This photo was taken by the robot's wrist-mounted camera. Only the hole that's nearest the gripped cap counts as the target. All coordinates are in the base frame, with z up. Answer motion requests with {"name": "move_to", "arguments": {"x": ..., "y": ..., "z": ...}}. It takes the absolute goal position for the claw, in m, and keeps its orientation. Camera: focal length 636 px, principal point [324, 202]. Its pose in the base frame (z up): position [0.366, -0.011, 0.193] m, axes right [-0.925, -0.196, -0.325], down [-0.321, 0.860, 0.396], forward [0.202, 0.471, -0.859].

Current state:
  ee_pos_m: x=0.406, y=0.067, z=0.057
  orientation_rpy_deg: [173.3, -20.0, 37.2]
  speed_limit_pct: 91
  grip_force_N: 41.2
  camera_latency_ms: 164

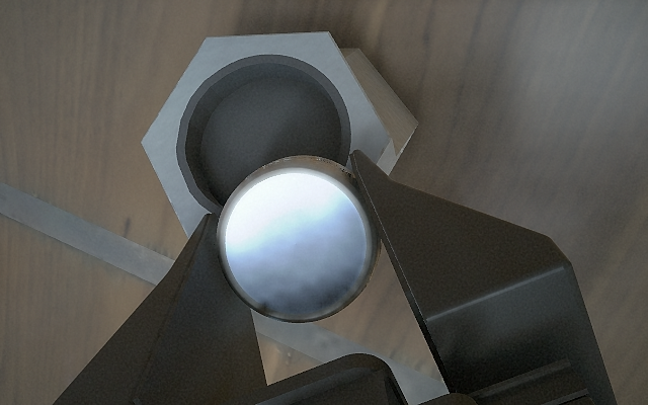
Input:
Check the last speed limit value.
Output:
91%
